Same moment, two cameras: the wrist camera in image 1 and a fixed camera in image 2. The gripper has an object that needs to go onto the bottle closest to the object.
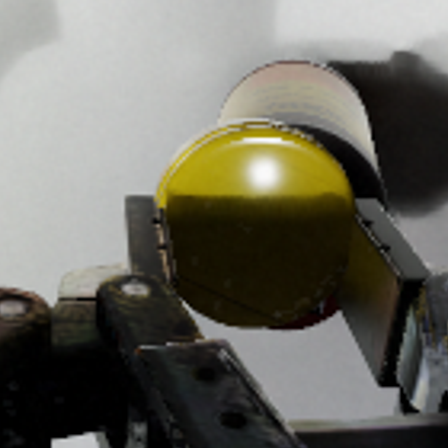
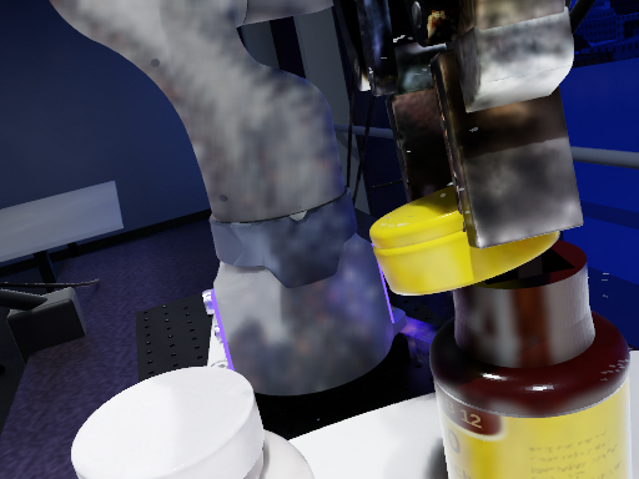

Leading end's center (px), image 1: (248, 214)
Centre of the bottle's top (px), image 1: (285, 266)
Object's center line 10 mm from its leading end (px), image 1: (255, 226)
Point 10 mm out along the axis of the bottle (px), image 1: (283, 286)
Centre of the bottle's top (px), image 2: (515, 260)
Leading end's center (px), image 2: (470, 257)
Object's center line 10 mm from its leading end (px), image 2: (456, 218)
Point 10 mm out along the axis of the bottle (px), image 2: (511, 223)
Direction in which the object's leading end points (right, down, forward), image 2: [0.37, 0.92, 0.13]
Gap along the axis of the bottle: 7.5 mm
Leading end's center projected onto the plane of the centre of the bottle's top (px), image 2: (474, 287)
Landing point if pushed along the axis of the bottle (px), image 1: (250, 201)

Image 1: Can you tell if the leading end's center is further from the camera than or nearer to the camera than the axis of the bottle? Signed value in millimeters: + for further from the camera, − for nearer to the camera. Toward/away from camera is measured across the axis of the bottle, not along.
-14.3

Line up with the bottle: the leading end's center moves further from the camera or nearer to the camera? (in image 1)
Further

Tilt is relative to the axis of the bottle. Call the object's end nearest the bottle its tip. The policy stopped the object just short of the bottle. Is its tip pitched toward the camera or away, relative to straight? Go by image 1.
Its tip is pitched away from the camera.

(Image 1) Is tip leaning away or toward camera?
away

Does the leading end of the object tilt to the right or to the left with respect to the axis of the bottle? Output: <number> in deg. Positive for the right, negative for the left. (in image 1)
-11

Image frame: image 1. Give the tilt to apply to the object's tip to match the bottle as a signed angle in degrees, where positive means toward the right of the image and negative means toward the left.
+11°

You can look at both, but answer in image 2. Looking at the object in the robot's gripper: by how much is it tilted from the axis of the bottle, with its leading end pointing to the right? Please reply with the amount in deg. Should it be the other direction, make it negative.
+13

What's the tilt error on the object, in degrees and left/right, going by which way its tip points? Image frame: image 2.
13° right

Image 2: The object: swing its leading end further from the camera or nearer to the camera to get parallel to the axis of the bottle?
Further

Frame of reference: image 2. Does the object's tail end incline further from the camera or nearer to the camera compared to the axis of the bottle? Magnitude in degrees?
7° further

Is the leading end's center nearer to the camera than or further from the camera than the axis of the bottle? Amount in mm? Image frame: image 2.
13.6 mm nearer

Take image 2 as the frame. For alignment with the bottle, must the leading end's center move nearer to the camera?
No
